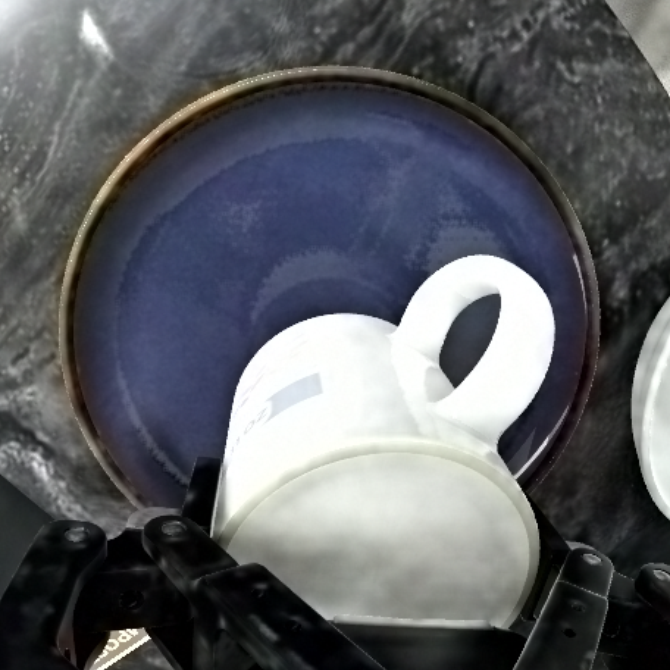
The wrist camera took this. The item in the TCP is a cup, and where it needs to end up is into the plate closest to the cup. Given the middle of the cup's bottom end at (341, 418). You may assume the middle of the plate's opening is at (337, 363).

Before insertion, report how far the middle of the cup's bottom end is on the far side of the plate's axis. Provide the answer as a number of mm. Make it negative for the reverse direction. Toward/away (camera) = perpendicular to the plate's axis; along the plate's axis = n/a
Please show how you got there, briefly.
Leading end at (341, 418), plate at (337, 363)
Gap along the axis ≈ 14.0 mm
Pushed straight in, it lands at (338, 402)
Its miss has a component of 38.6 px farther from the camera
Scale that way ≈ 2.38 px/mm
Offset = 38.6 / 2.38 = 16.2 mm
Answer: 16.2
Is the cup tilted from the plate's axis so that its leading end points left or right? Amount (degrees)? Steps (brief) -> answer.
Leading end at (341, 418)
50 mm back along its center line: (357, 490)
If it were straight, that would be at (354, 491)
The difference has a component of 3.3 px right
At about 3.36 px/mm, that's 3.3 / 3.36 = 1.0 mm
Its tail end leans asin(1.0 / 50) = 1° that way, so its leading end points left
Answer: 1° left
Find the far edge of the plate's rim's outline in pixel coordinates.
(375, 573)
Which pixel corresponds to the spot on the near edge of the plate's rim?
(273, 81)
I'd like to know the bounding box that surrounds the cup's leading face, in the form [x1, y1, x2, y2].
[233, 313, 447, 508]
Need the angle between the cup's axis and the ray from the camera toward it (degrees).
26
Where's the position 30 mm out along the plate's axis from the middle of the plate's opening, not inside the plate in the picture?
(344, 394)
